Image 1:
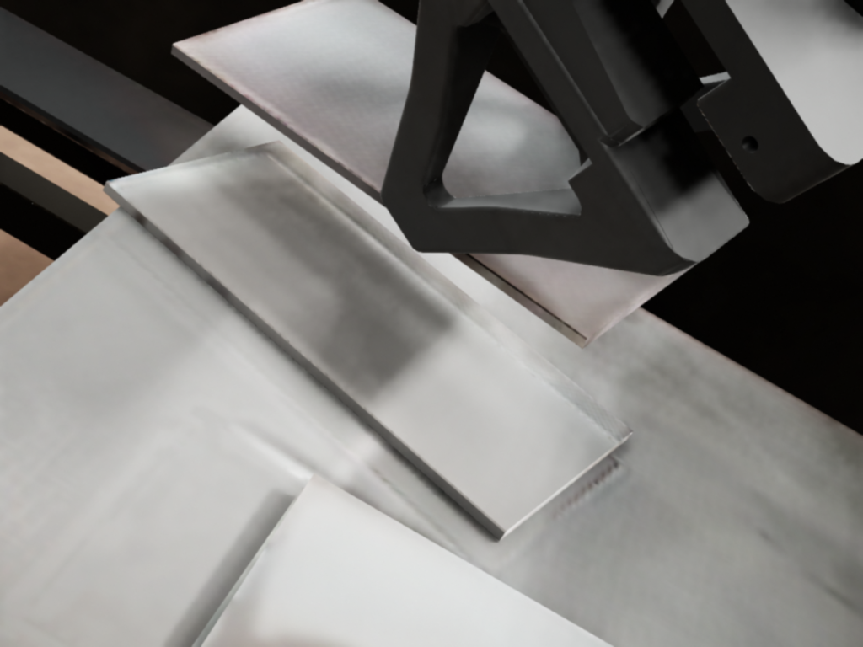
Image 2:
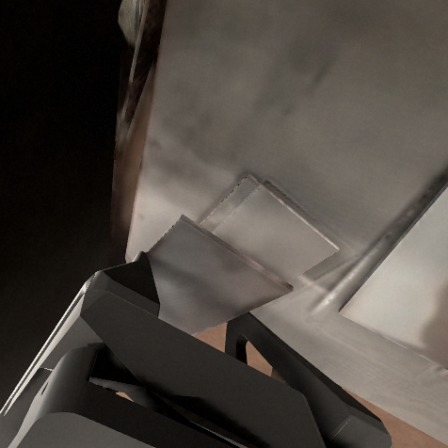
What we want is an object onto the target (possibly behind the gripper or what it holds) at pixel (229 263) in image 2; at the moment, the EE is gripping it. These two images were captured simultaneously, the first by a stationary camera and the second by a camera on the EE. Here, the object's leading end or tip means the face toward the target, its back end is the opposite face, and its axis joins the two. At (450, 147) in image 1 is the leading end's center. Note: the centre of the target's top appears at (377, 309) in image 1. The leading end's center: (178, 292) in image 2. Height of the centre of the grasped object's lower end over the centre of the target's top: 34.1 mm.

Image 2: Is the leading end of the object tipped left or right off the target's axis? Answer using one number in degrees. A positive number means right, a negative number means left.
-9
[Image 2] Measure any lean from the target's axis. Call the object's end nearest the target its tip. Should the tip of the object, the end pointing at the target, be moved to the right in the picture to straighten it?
Yes
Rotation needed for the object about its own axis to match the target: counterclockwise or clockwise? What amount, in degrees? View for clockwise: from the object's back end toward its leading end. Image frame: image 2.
2° counterclockwise
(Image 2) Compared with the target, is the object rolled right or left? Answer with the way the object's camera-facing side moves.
Right
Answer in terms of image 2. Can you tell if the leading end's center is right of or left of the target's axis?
Left
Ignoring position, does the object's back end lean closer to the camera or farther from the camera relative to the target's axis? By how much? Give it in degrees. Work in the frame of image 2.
8° farther
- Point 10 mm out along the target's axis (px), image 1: (396, 274)
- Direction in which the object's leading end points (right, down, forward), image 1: [-0.25, 0.73, 0.63]
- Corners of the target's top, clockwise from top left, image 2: (247, 174), (340, 251), (217, 327), (153, 272)
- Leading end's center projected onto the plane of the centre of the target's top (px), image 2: (201, 254)
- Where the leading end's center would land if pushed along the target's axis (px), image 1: (386, 266)
